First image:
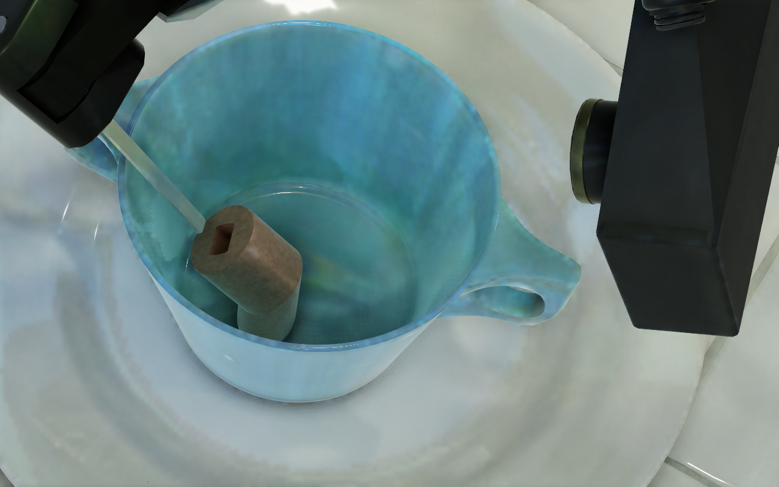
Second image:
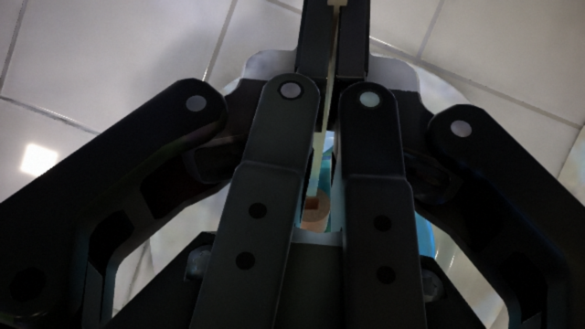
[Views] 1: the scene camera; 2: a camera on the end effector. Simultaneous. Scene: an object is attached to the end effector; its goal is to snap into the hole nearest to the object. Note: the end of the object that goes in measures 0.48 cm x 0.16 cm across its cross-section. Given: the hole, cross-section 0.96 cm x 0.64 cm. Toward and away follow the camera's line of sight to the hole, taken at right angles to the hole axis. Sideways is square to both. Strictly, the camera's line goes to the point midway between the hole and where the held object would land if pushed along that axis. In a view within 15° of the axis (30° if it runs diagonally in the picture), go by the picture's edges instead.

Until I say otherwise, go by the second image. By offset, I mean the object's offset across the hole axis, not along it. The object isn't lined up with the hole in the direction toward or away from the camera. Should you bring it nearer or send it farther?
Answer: Nearer
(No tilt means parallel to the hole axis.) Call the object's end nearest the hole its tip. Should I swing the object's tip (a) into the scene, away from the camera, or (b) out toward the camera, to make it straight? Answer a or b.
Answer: b
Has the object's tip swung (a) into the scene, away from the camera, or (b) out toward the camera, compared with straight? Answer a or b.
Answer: a
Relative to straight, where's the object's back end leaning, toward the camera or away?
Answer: It's leaning toward the camera.
